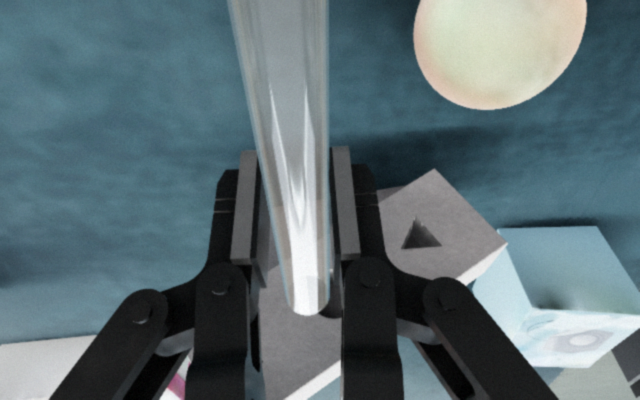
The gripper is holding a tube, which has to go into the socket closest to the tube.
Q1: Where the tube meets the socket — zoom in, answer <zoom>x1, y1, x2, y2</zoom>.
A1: <zoom>220, 200, 380, 360</zoom>
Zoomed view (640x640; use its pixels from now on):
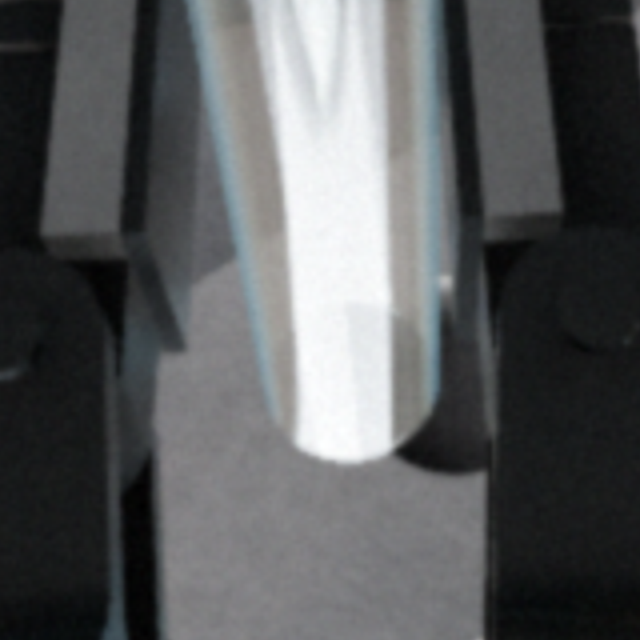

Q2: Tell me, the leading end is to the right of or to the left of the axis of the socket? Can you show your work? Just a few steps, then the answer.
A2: Leading end at (351, 378), socket at (455, 372)
Gap along the axis ≈ 7.8 mm
Pushed straight in, it lands at (357, 398)
Its miss has a component of 101.3 px to the left
Scale that way ≈ 8.49 px/mm
Offset = 101.3 / 8.49 = 11.9 mm
=> Left

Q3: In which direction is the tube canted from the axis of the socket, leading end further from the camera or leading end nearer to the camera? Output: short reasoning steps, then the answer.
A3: If it were straight, the tube would be seen about 18° from end-on
It's seen about 25° from end-on
Its tail end leans 25 - 18 = 7° further from the camera, so its leading end points nearer to the camera
=> Nearer

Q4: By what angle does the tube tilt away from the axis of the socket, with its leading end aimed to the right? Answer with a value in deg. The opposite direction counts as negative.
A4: -4
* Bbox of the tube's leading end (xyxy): [264, 299, 439, 462]
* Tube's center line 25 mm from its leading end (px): (341, 271)
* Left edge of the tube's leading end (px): (264, 394)
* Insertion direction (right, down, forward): [0.06, 0.50, 0.87]
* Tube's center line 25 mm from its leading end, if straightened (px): (329, 304)
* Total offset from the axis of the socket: 11.9 mm
